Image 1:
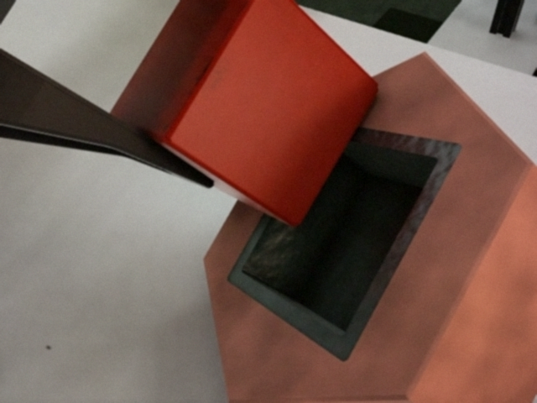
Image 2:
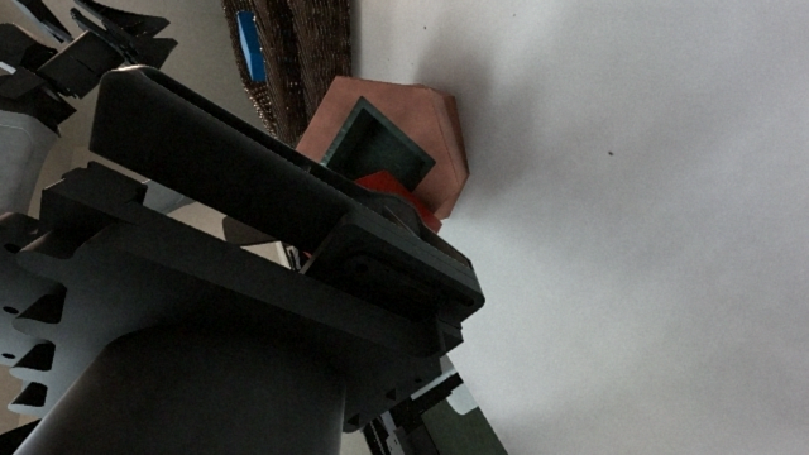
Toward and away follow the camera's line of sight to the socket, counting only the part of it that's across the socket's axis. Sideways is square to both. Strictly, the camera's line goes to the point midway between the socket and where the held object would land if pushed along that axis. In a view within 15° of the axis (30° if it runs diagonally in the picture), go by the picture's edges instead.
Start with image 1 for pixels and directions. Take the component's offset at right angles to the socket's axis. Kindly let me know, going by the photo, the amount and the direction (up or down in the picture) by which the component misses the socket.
Up, 12.9 mm
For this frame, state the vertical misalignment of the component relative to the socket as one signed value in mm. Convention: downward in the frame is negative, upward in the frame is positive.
+12.9 mm
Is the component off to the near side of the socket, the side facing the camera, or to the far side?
far
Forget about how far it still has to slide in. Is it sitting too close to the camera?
No
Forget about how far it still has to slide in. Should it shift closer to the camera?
Yes
